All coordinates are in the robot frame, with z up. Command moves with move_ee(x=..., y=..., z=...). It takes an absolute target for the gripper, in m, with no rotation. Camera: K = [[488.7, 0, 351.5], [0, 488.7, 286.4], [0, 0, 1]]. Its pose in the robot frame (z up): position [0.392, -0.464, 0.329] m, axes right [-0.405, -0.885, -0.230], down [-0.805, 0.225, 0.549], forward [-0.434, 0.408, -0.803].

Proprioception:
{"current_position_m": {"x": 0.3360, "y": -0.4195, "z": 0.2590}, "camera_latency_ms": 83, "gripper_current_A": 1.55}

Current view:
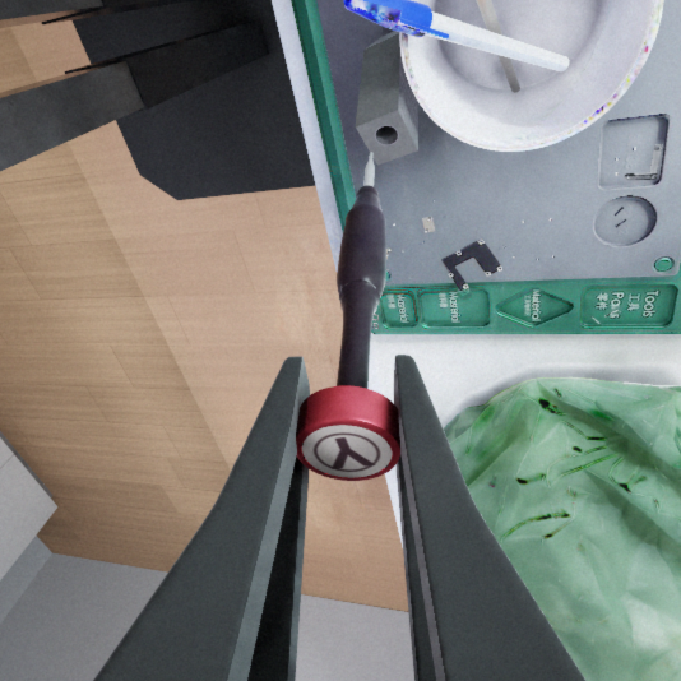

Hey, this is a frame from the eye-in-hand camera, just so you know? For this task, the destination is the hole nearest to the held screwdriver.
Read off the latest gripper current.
1.55 A
